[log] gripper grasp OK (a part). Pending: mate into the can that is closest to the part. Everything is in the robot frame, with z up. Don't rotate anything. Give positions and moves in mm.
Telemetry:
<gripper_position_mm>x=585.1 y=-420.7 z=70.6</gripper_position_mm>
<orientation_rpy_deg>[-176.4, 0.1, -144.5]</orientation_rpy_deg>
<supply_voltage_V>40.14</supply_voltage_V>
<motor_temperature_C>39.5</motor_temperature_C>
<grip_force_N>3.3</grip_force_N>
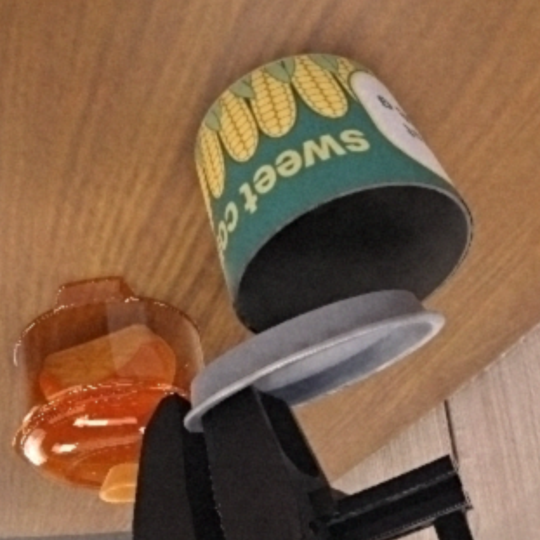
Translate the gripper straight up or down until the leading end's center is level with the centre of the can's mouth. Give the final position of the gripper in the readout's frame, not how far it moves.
x=585.1 y=-420.7 z=56.9
